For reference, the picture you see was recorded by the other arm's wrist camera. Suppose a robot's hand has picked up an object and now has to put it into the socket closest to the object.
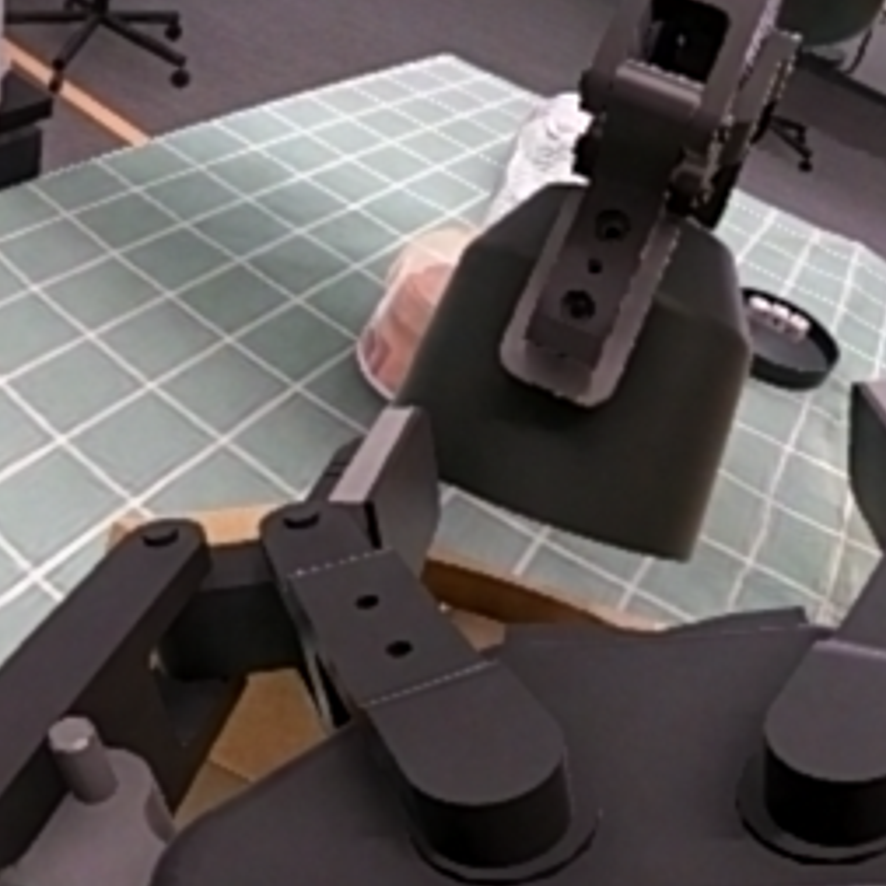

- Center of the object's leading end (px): [532, 501]
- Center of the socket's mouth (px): [511, 614]
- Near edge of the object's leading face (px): [524, 518]
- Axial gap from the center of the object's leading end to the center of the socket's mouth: 25.3 mm
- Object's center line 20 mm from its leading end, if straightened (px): [561, 419]
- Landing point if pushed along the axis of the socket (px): [496, 602]
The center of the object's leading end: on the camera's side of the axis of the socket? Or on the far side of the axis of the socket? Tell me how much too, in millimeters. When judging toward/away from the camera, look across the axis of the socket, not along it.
Unclear from this view: probably between 1.0 mm to the far side and 16.0 mm to the far side. A closer look or another angle would help.
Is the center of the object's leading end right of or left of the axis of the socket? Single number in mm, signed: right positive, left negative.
-4.2
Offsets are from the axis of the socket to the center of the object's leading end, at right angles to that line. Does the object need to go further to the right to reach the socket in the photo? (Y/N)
Y
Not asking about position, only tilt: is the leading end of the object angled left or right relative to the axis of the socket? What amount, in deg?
Left, 1°
